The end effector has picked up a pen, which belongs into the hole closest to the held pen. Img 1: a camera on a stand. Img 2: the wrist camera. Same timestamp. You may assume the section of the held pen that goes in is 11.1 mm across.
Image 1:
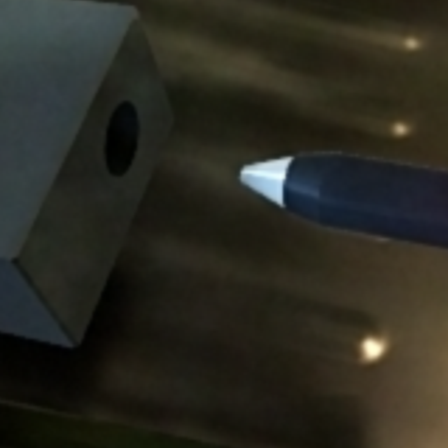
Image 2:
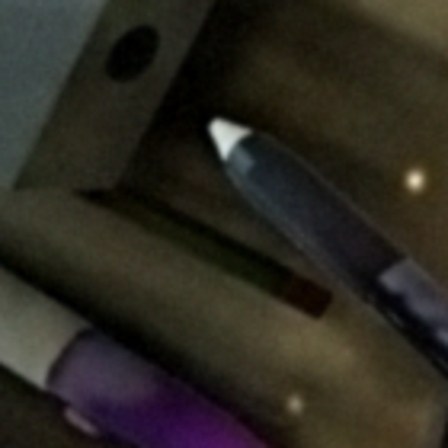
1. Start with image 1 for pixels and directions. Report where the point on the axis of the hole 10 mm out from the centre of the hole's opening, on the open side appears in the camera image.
(181, 148)
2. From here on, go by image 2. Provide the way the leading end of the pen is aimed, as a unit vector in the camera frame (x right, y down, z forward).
[-0.72, -0.61, 0.33]
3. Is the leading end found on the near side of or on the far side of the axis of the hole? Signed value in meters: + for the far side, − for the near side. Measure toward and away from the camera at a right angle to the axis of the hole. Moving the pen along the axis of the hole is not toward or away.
0.0022
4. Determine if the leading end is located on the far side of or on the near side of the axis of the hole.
far side
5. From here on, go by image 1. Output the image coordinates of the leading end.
(242, 174)
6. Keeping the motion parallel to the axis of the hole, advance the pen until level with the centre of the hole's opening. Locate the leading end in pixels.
(121, 154)
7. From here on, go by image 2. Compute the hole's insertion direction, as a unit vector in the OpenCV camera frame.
[-0.77, -0.57, 0.29]
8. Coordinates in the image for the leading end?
(214, 124)
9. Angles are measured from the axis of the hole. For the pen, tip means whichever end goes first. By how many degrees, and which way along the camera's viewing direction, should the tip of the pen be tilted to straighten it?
2° toward the camera
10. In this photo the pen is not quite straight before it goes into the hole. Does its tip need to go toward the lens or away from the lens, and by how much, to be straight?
Toward the lens, 2°
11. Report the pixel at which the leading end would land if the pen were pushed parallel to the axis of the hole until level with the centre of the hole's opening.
(135, 62)
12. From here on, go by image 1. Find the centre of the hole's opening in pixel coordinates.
(122, 139)
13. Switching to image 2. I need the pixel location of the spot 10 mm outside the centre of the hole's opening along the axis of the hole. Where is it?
(172, 84)
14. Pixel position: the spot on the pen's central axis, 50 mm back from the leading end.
(415, 307)
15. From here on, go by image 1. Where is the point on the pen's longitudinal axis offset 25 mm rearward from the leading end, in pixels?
(403, 202)
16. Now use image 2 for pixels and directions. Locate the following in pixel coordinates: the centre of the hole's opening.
(133, 54)
